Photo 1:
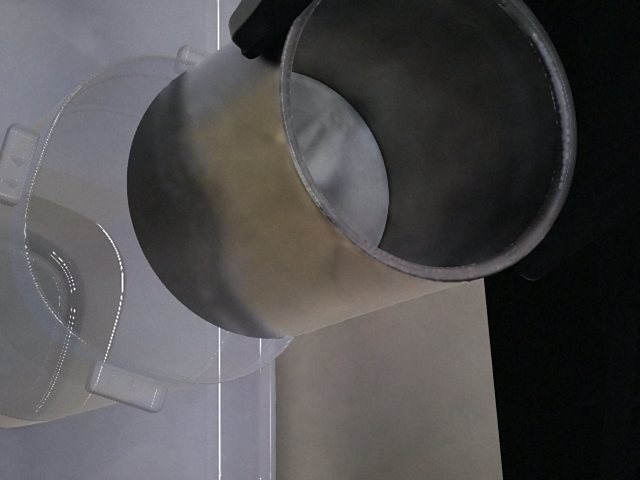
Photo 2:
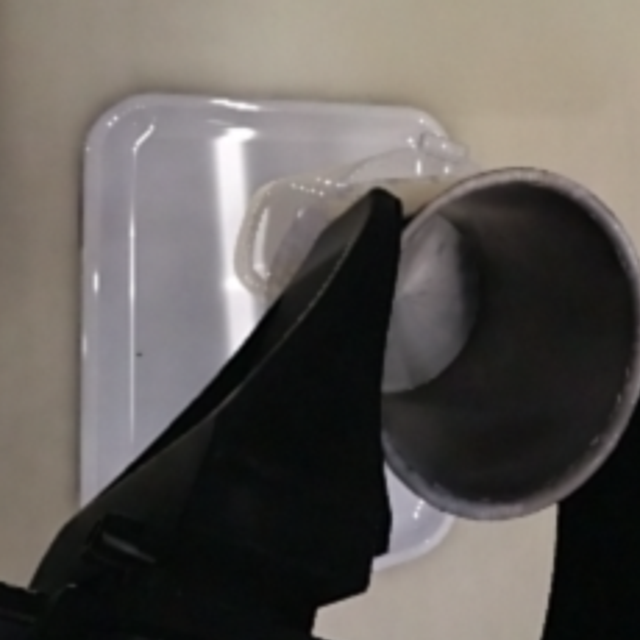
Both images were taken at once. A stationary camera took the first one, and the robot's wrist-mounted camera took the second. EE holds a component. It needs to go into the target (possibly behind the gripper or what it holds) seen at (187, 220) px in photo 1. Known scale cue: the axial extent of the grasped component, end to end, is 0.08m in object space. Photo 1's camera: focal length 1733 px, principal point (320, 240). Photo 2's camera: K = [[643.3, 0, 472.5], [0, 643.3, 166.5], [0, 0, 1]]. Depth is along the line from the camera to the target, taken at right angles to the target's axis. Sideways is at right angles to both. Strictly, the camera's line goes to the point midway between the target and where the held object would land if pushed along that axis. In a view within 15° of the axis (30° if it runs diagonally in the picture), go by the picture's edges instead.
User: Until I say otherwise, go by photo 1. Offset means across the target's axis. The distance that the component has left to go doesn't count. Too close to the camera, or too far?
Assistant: Too far.

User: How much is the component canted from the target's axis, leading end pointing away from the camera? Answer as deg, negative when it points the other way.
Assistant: 0

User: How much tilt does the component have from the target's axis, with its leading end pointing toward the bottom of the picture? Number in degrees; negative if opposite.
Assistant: 1
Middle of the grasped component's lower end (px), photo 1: (262, 195)
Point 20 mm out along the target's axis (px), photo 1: (222, 203)
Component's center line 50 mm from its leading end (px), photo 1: (363, 145)
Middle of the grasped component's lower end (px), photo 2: (380, 291)
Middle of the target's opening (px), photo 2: (427, 264)
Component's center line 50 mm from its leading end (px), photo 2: (456, 316)
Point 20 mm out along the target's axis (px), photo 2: (455, 269)
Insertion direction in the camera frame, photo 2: [-0.49, 0.06, 0.87]
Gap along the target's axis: 4 mm
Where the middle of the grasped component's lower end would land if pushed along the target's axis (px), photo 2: (376, 290)
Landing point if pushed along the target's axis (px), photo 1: (255, 198)
